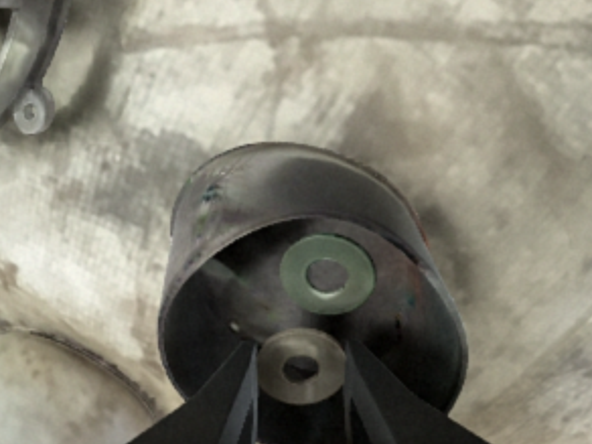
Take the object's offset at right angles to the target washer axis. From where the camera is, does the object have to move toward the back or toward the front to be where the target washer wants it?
front
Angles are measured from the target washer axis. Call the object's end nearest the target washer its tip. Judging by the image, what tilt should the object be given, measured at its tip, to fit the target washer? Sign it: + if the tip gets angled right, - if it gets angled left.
8°
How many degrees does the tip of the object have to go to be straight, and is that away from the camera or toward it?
9°, toward the camera
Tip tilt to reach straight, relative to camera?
9° toward the camera.
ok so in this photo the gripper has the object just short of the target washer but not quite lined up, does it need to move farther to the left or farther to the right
farther to the right
